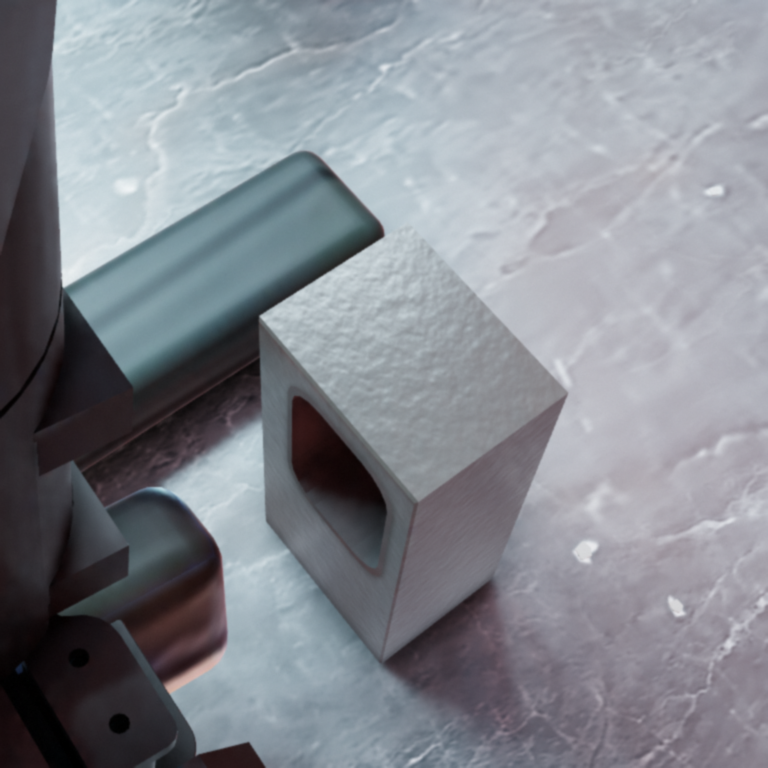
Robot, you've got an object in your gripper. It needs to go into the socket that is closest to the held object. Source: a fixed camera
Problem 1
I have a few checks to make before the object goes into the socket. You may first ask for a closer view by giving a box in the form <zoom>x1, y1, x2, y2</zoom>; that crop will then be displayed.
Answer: <zoom>100, 330, 520, 750</zoom>
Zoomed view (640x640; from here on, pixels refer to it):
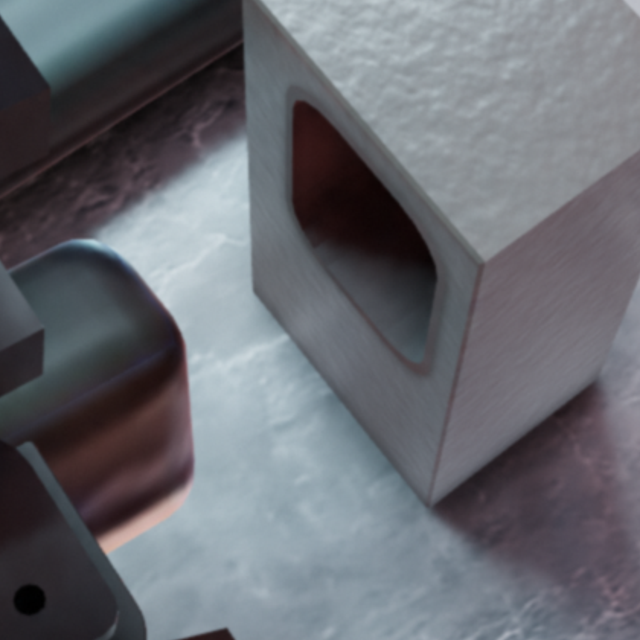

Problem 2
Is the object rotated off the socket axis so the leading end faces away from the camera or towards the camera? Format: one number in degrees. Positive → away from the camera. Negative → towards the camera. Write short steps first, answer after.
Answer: If it were straight, the object would be seen about 81° from end-on
It's seen about 75° from end-on
Its tail end leans 81 - 75 = 6° towards the camera, so its leading end points away from the camera
Answer: 6

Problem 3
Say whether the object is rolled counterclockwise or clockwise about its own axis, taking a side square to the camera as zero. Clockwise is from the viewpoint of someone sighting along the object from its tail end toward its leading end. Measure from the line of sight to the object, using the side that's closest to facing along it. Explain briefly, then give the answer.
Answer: Across its leading end, its midline runs from x=122, y=310 to x=199, y=408
Square to the camera, that would run from x=125, y=295 to x=194, y=422
So it's rolled about 32° counterclockwise
Answer: counterclockwise

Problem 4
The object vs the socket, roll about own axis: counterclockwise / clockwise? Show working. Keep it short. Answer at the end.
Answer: Across its leading end, its midline runs from x=122, y=310 to x=199, y=408
Matched to the socket, that would run from x=122, y=302 to x=198, y=416
So it's rolled about 13° counterclockwise
Answer: counterclockwise

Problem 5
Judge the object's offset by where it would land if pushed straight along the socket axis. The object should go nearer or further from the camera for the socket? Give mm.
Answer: Nearer, 9.2 mm.

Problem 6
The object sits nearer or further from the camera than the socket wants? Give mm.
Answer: Further, 9.2 mm.

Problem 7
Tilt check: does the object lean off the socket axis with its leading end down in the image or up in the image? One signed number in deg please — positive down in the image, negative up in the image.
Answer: 6
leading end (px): x=160, y=358
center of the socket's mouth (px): x=359, y=237
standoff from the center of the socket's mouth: 32.2 mm
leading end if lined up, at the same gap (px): x=177, y=365
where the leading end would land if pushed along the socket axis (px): x=337, y=234
